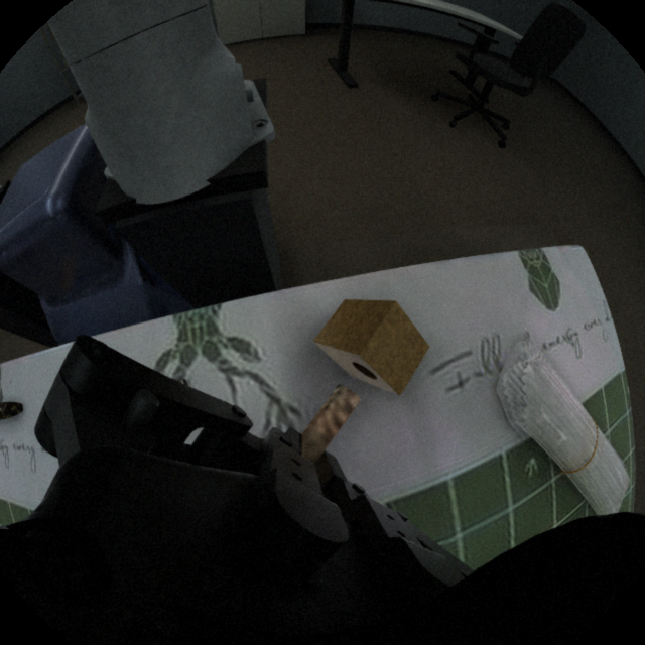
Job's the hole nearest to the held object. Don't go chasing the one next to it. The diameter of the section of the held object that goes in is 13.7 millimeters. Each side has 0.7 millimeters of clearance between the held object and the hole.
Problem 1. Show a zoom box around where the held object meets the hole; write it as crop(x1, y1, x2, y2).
crop(290, 330, 450, 490)
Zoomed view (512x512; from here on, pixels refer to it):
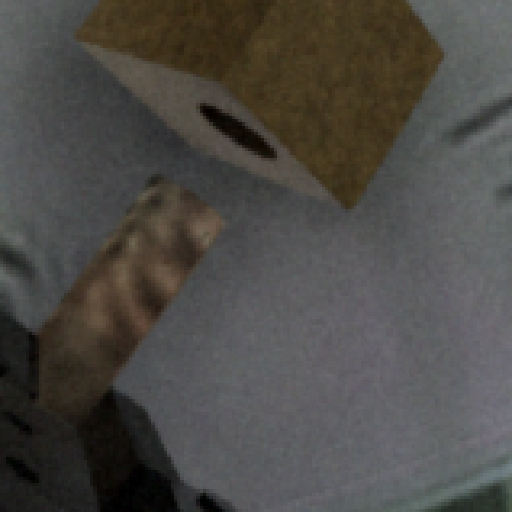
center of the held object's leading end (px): (190, 197)
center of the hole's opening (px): (237, 132)
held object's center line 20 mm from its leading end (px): (114, 303)
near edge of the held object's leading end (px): (194, 192)
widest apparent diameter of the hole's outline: 94 px
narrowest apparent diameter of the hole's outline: 20 px
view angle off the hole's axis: 78°
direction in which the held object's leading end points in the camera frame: [0.59, -0.77, 0.27]
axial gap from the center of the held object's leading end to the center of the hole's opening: 13 mm
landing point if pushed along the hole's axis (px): (238, 128)
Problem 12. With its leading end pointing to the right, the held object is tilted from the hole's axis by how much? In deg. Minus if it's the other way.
0
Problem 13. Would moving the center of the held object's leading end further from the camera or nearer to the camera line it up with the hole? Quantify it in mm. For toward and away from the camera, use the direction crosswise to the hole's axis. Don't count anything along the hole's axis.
Unclear from this view: somewhere between 5 mm nearer and 6 mm further. I'd look again from closer, or from another side.
